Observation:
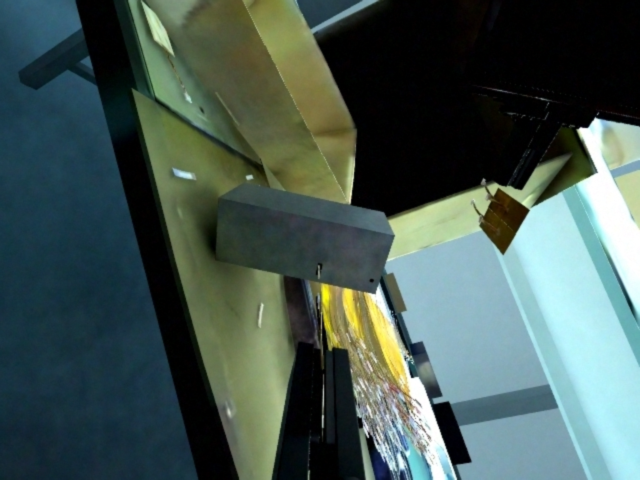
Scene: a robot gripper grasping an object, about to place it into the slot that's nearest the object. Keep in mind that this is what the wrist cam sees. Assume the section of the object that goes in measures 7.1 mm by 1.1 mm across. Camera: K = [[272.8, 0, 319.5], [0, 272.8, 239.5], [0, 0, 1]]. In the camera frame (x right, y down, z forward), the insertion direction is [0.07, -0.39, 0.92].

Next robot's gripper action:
Swing the object's tail end 5° left, pivoting on its leading end. Twist it 12° clockwise, as seen from its tail end. Then push it straight in.
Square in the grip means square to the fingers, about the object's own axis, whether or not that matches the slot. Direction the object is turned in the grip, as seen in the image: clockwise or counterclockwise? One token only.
counterclockwise
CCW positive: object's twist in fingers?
+13°
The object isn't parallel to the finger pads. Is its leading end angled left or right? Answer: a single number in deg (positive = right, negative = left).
-1
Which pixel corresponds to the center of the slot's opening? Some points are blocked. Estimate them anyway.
(319, 269)
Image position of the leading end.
(318, 269)
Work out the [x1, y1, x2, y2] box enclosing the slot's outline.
[315, 263, 322, 275]
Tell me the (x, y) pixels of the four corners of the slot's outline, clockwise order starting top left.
(318, 263), (322, 264), (320, 275), (315, 274)
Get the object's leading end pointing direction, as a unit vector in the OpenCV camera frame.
[-0.01, -0.38, 0.92]
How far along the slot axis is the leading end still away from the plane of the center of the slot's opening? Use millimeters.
1.1 mm
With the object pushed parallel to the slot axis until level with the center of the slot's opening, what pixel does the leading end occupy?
(319, 269)
